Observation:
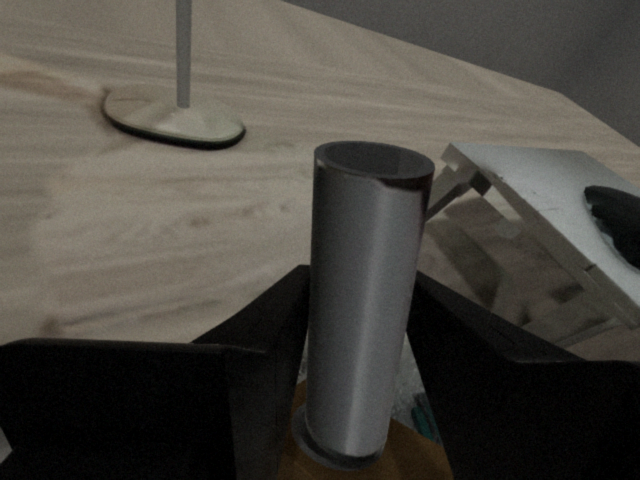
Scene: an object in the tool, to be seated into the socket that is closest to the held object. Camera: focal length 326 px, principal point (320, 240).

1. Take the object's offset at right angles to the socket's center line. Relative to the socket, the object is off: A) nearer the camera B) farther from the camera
A

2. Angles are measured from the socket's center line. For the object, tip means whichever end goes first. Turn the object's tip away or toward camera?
toward

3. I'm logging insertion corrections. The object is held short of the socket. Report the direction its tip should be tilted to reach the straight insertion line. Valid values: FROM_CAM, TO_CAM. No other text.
TO_CAM

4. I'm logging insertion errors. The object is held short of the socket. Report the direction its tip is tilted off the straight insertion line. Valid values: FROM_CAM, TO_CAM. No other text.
FROM_CAM

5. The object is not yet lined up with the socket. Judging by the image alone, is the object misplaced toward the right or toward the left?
Toward the right
